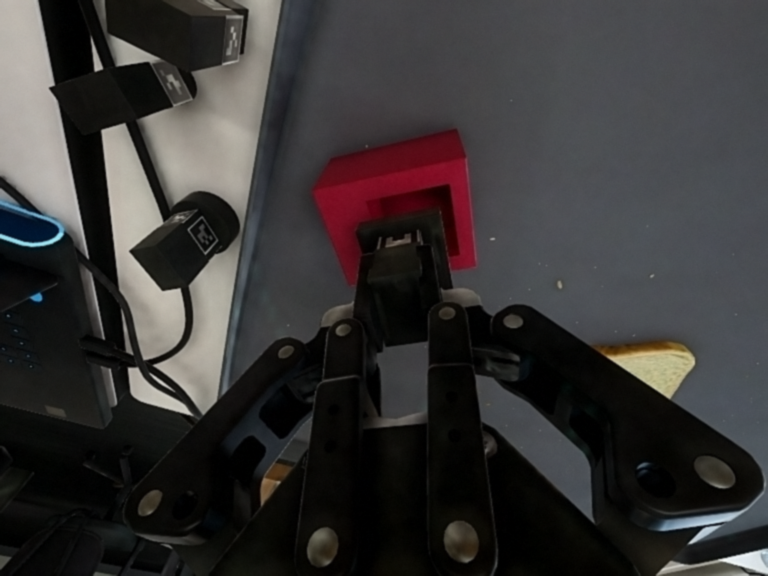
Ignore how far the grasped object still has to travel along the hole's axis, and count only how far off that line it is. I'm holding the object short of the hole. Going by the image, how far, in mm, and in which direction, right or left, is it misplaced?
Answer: 4 mm, left

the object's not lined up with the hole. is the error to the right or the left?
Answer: to the left

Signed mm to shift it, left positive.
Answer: -4 mm

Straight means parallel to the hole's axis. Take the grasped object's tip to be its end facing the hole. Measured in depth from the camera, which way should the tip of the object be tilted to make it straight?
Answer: Toward the camera

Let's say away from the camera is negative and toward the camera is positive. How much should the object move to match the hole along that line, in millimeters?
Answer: +9 mm
